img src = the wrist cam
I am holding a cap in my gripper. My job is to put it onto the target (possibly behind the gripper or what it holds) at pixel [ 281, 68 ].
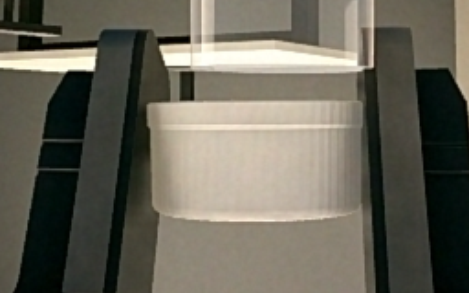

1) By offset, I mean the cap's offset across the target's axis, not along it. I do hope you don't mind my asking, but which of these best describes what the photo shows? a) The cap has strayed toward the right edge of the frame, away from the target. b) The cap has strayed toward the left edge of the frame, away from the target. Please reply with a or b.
b
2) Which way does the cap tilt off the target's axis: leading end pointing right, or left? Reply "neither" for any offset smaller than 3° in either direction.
neither
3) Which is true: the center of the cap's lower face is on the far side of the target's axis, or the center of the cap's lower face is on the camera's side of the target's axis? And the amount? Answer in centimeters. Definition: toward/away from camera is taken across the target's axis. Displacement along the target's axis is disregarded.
Hard to tell from this view: probably between 0.6 cm to the camera's side and 1.2 cm to the far side. I'd look again from closer, or from another side.
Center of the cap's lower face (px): (255, 103)
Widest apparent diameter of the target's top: 183 px
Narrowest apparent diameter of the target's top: 10 px
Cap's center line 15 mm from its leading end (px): (256, 211)
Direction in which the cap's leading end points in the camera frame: [-0.01, -0.99, 0.12]
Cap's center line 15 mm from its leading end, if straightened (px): (254, 211)
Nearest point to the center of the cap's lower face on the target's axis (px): (281, 102)
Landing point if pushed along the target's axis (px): (255, 70)
